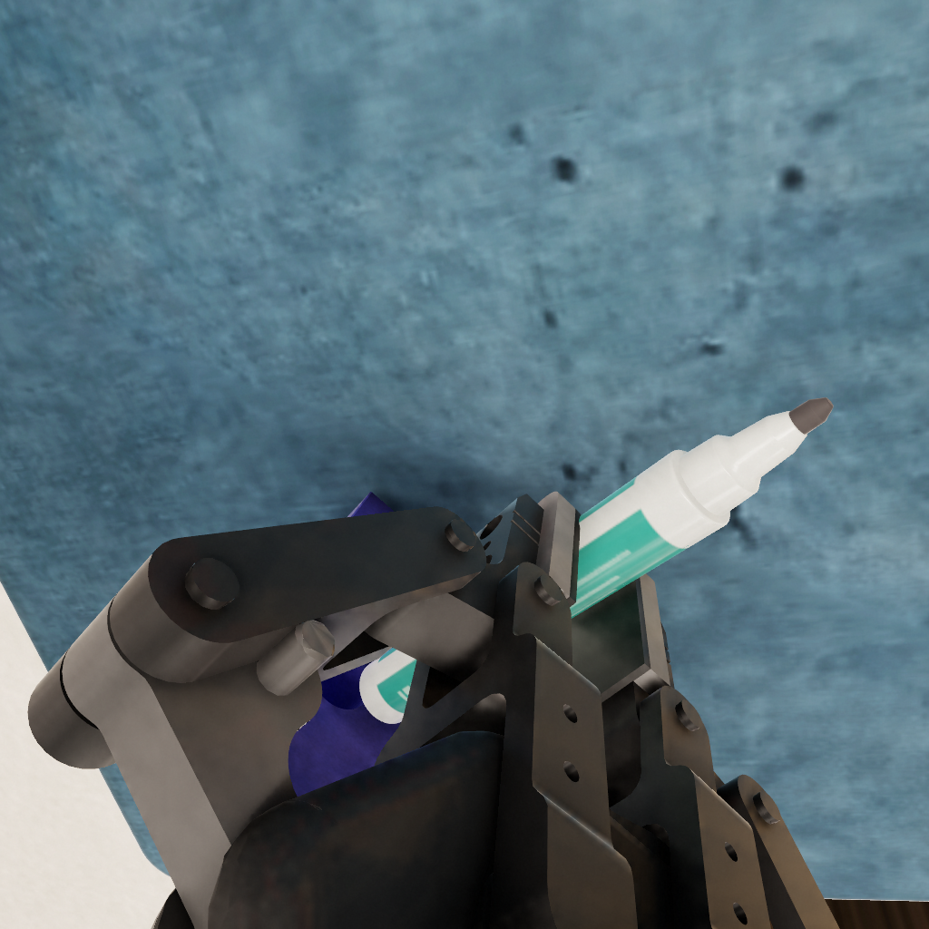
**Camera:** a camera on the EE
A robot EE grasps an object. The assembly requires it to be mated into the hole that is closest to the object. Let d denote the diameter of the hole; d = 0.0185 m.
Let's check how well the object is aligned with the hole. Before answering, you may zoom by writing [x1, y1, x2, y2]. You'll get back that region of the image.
[230, 580, 470, 820]
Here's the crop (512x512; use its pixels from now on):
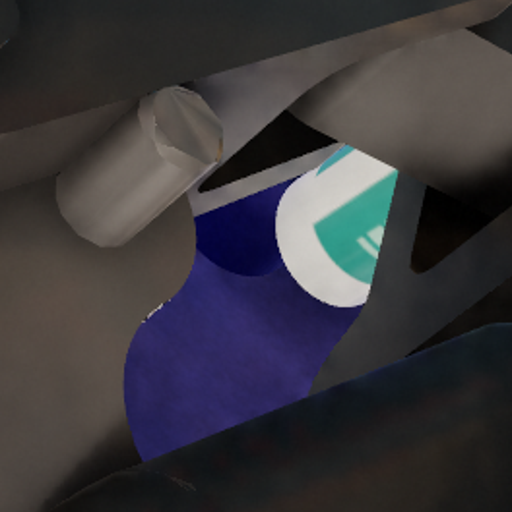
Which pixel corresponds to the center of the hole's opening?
(235, 210)
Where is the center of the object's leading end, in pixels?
(332, 239)
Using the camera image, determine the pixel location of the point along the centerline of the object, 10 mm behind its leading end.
(379, 209)
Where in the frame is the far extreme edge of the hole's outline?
(273, 178)
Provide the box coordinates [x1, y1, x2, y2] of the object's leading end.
[273, 174, 387, 307]
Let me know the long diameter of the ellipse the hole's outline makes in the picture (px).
144 px
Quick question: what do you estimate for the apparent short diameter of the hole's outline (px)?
103 px
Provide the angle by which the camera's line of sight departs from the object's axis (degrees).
41°
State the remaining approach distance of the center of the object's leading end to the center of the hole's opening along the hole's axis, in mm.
11.8 mm
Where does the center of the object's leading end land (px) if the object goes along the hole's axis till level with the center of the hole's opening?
(277, 287)
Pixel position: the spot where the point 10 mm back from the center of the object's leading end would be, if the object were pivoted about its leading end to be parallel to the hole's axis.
(380, 198)
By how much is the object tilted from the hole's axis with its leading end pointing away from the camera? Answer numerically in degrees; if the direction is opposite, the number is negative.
7
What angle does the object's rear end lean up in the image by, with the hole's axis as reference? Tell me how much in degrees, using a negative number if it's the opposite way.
-5
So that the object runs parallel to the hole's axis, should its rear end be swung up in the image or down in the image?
up
